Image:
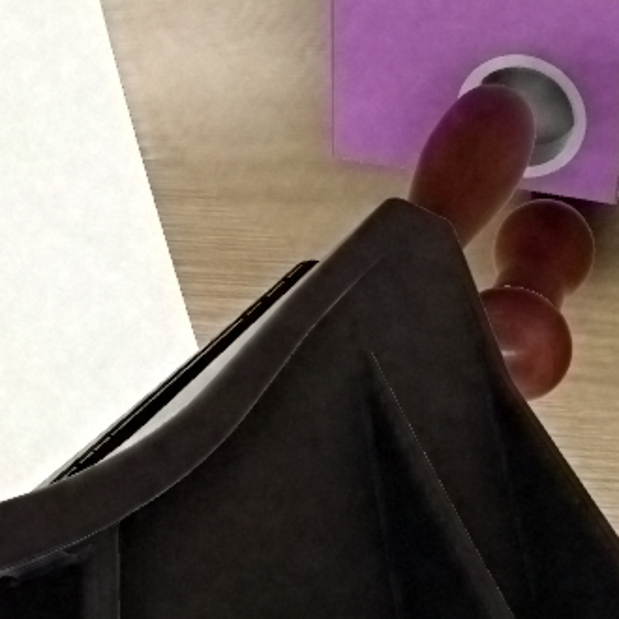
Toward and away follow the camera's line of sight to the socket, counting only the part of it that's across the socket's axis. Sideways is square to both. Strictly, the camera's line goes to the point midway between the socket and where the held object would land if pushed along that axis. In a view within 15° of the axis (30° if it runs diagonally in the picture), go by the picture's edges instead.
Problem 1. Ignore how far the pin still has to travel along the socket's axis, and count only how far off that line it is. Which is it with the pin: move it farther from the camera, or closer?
Move it farther from the camera, 1.0 mm.
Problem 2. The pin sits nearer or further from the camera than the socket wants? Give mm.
Nearer, 1.0 mm.
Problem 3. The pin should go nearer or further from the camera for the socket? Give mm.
Further, 1.0 mm.
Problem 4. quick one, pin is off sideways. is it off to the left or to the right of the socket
to the left
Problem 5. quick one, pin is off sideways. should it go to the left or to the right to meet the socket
to the right
